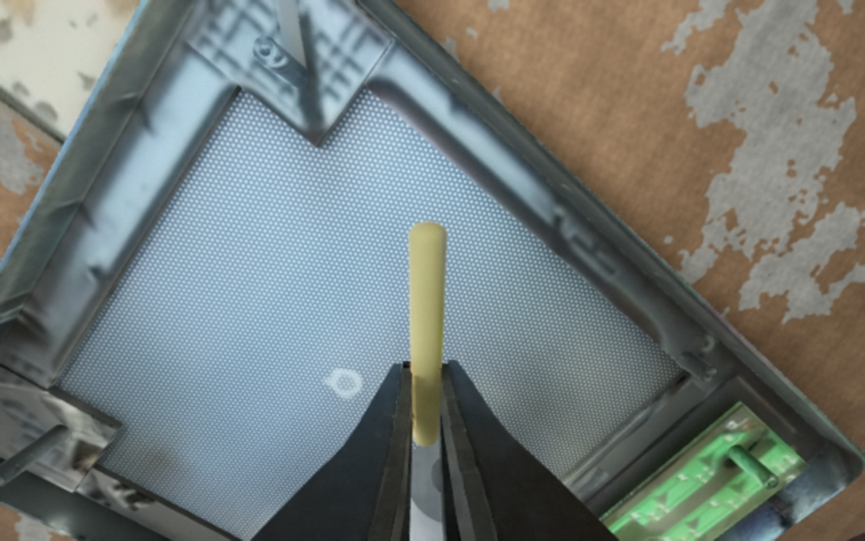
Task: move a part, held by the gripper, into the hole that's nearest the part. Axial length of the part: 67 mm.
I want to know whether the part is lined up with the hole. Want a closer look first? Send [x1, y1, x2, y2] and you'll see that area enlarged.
[340, 340, 540, 540]
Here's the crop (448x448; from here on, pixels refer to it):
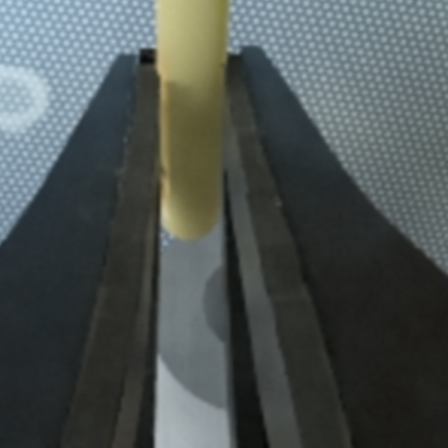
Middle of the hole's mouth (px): [246, 302]
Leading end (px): [189, 221]
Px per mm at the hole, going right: 6.9
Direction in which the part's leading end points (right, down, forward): [-0.02, 0.88, 0.48]
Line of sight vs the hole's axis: 30°
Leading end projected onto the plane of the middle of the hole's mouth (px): [188, 307]
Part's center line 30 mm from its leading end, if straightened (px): [192, 53]
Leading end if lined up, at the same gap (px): [252, 217]
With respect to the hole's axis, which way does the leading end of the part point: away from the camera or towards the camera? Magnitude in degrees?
Towards, 1°
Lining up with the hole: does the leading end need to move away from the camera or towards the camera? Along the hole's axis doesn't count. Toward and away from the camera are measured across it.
Away
